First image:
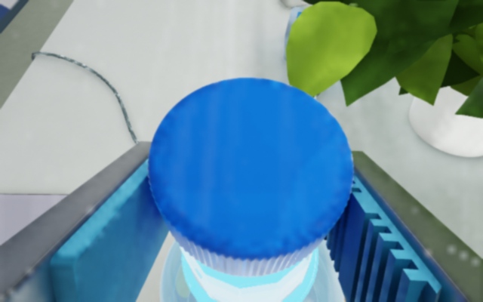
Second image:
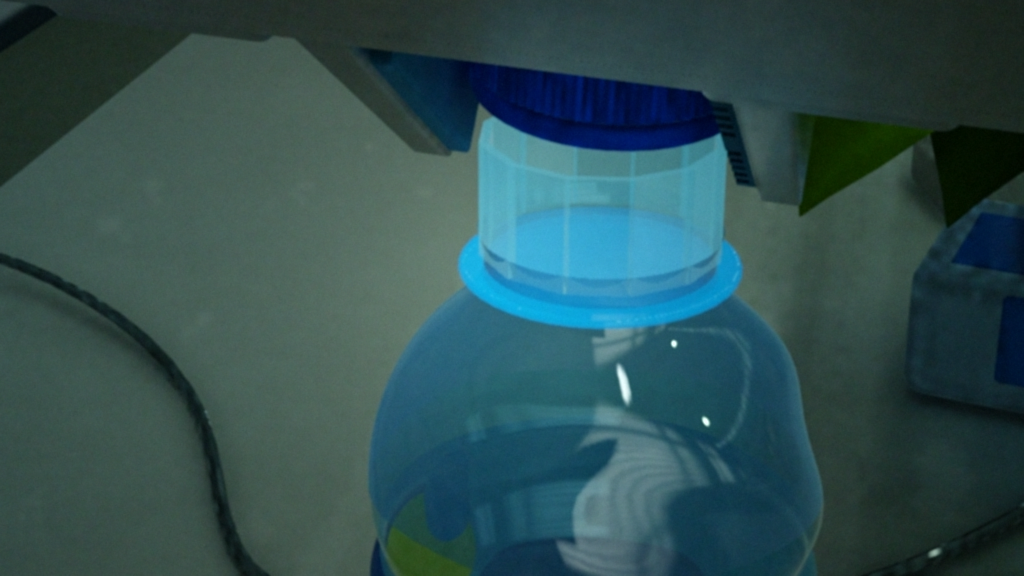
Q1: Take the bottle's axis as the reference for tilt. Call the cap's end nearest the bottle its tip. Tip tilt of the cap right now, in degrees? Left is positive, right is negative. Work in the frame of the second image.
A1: +2°
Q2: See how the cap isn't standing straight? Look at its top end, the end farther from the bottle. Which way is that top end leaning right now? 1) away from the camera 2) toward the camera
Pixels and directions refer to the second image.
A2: 2
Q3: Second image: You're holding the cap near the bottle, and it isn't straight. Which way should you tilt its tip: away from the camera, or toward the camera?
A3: toward
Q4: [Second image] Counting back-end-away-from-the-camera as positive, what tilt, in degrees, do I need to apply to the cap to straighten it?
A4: 7 degrees
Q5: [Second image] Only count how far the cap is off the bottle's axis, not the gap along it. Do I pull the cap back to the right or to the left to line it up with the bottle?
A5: left
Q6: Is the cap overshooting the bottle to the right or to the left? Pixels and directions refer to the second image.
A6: right
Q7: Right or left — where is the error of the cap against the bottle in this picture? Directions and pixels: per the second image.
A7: Right
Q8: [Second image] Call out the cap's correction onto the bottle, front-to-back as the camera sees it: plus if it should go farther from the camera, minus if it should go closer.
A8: -4.9 mm
